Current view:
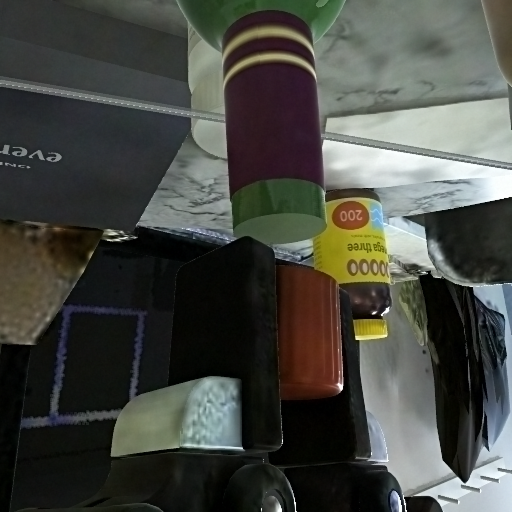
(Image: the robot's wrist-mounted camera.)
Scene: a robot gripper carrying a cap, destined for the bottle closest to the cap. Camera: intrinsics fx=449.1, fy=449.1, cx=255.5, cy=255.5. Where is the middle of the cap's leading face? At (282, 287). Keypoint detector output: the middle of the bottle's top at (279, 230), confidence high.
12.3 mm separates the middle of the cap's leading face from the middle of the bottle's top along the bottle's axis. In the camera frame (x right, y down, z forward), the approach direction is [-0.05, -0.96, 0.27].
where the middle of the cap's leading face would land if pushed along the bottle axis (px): (278, 232)
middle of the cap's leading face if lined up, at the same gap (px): (283, 285)
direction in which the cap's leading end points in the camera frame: [0.04, -0.90, 0.43]
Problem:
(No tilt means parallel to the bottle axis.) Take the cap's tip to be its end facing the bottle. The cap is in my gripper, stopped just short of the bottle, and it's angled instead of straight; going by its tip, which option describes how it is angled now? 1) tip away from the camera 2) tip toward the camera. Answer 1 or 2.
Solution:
1
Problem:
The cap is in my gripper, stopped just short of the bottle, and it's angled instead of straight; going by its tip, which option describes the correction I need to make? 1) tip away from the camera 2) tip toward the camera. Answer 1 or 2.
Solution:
2
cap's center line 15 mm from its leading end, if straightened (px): (287, 358)
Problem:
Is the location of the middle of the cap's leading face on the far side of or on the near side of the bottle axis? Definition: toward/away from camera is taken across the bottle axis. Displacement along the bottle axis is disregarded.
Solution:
far side
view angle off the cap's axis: 68 degrees
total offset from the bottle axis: 2 mm
